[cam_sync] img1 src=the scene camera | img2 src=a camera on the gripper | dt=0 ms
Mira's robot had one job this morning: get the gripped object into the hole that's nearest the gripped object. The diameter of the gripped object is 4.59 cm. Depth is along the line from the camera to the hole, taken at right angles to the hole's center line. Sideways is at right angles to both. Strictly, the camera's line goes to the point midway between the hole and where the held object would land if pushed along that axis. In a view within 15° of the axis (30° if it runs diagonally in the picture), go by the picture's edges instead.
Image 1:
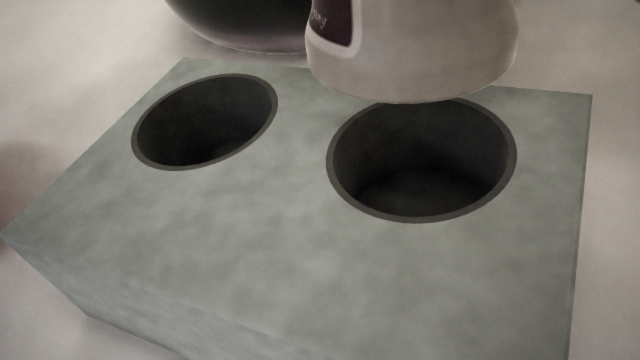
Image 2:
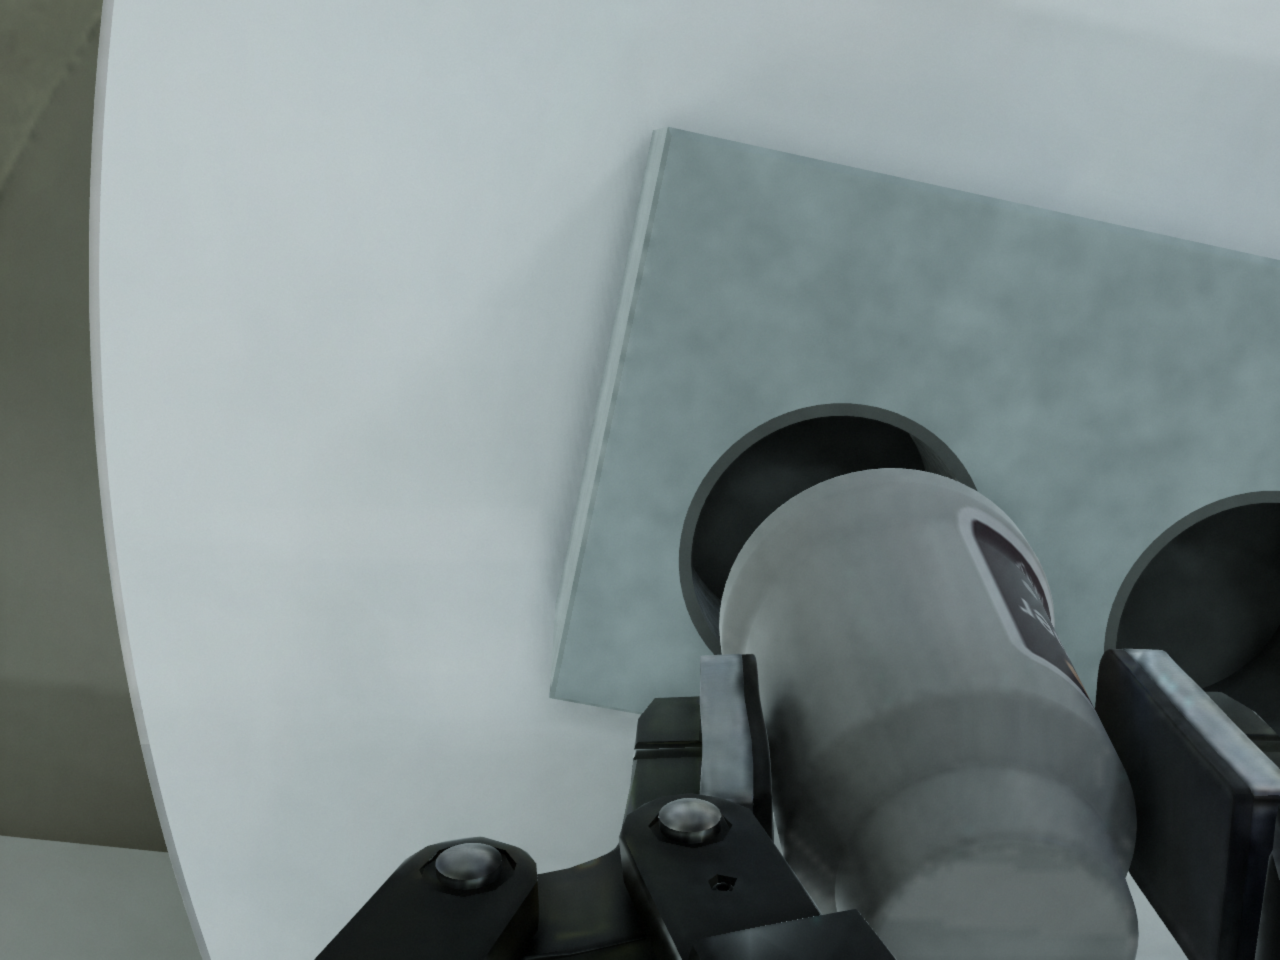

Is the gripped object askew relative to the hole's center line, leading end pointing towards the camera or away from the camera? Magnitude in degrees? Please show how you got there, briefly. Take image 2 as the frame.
If it were straight, the gripped object would be seen about 23° from end-on
It's seen about 28° from end-on
Its tail end leans 28 - 23 = 5° away from the camera, so its leading end points towards the camera
Final answer: 5° towards
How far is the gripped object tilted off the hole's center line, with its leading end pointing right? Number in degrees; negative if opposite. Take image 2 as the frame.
6
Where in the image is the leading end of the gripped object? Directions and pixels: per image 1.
(407,54)
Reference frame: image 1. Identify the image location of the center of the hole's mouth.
(417,150)
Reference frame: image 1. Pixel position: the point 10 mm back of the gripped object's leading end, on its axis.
(408,10)
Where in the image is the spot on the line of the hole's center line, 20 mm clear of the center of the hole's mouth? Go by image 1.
(414,89)
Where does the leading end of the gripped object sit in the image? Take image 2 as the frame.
(879,616)
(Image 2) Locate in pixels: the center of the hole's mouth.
(833,557)
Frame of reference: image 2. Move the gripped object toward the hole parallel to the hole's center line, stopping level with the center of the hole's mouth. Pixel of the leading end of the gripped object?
(841,555)
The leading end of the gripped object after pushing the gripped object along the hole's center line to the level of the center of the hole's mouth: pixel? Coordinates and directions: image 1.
(412,150)
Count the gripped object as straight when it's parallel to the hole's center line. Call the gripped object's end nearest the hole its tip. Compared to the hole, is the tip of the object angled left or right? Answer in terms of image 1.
Left.
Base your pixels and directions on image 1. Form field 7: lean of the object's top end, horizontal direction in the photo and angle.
Right, 4°
